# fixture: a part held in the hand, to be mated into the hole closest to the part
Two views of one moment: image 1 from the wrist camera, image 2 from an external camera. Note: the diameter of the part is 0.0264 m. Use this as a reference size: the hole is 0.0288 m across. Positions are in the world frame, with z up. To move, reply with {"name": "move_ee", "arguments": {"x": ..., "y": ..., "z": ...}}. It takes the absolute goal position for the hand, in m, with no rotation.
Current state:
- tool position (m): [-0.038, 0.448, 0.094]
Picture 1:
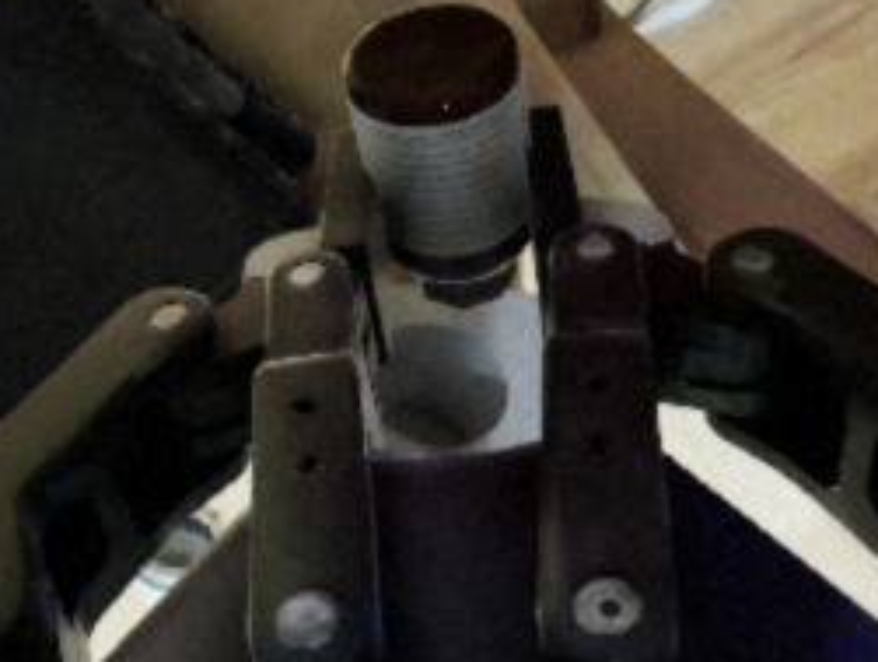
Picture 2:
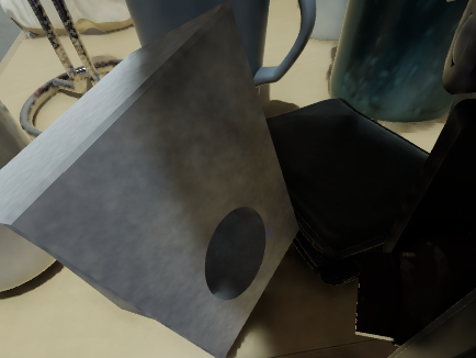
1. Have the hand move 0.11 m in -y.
{"name": "move_ee", "arguments": {"x": -0.038, "y": 0.338, "z": 0.094}}
